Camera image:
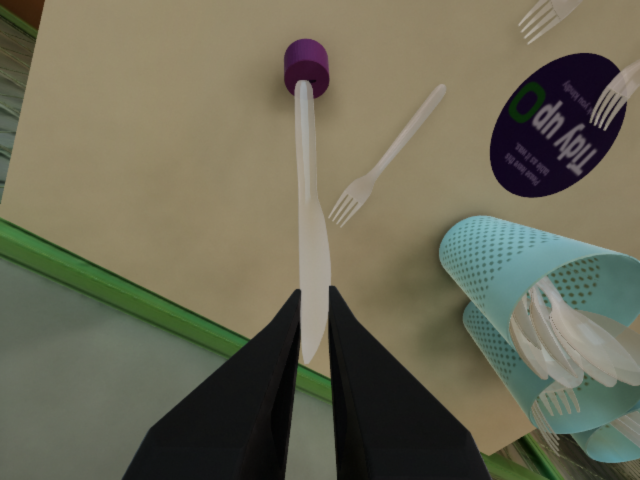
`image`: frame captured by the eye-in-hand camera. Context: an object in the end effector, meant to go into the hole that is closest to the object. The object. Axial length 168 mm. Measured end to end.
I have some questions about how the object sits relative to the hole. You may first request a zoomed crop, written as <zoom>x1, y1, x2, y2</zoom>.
<zoom>240, 50, 340, 150</zoom>
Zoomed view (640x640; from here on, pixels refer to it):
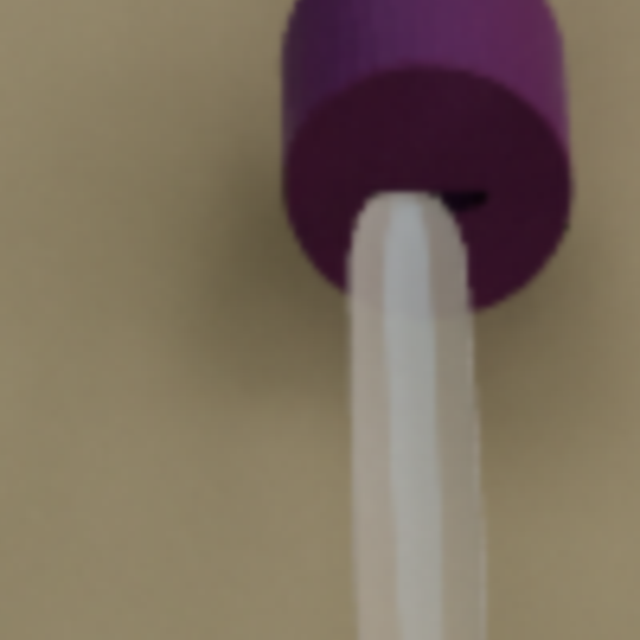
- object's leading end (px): (404, 194)
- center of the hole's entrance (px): (429, 204)
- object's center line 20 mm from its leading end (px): (412, 343)
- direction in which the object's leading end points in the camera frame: [-0.06, -0.95, 0.30]
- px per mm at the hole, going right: 9.3
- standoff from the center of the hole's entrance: 4.7 mm
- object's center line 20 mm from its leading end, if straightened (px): (410, 361)
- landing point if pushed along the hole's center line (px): (403, 156)
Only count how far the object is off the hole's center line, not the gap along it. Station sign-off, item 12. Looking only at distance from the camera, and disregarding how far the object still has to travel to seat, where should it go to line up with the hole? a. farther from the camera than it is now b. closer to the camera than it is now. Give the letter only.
a
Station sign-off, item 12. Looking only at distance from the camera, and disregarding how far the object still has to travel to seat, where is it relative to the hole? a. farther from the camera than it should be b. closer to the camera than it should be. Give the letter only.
b
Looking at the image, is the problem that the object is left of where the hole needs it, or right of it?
It's left of it.
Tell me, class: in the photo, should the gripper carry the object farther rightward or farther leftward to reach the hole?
It should carry it farther rightward.
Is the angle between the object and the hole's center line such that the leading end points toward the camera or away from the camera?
away
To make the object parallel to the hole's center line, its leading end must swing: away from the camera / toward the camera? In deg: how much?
toward, 6 deg
